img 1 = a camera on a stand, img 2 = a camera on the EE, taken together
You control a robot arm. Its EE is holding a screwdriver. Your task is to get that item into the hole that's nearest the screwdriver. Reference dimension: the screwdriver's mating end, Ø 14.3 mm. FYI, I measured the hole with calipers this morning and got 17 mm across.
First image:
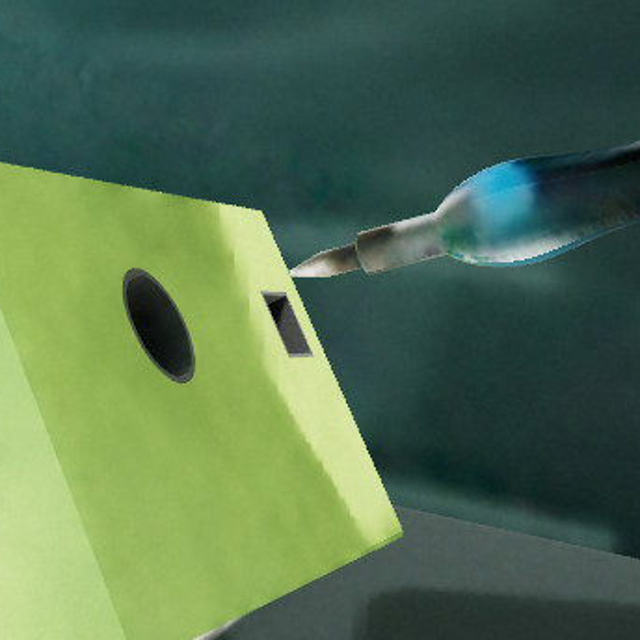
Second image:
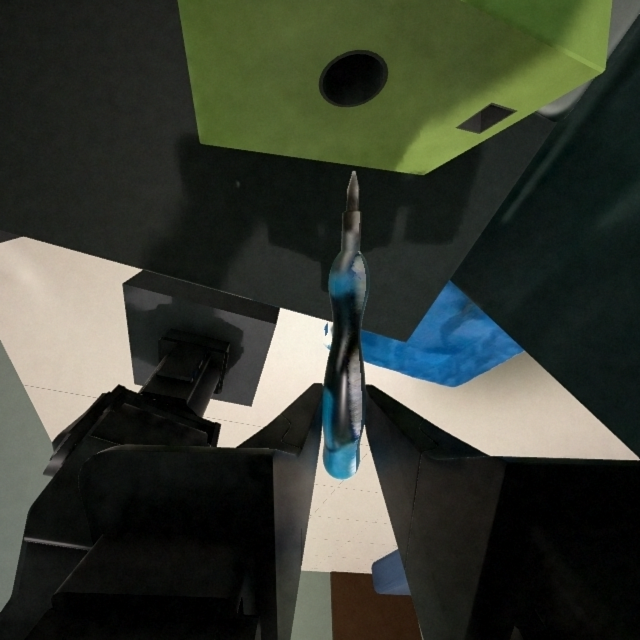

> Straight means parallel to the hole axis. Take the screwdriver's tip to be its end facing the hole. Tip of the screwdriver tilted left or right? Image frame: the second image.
Right

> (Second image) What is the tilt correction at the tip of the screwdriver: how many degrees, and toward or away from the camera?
10° away from the camera

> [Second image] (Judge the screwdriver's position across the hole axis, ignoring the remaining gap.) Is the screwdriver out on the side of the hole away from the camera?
Yes

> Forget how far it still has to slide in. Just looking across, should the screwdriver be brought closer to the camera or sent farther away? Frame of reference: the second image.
closer
